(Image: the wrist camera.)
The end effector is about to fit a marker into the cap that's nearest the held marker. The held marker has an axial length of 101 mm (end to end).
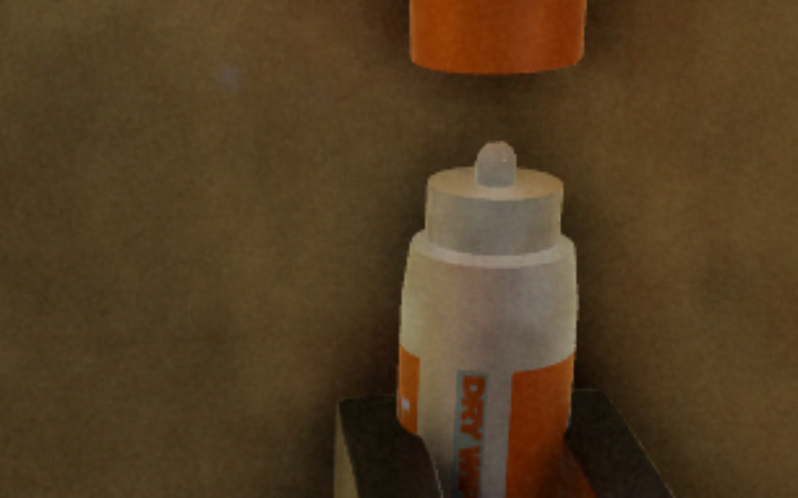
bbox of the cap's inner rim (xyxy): [420, 42, 574, 72]
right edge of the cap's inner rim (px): (574, 55)
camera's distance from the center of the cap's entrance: 15.0 cm
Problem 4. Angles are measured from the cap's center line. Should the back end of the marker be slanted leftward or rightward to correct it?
It should be slanted rightward.
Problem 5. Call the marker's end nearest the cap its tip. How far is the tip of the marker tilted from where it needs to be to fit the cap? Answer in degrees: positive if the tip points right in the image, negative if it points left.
+2°
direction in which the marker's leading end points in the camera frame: [-0.01, -0.92, -0.40]
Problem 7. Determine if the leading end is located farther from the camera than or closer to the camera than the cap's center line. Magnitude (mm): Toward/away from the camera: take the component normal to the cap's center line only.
1.6 mm farther
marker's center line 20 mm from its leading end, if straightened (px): (492, 340)
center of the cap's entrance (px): (496, 56)
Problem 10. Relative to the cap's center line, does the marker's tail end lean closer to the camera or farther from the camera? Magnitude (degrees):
1 degree closer
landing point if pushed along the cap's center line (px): (499, 53)
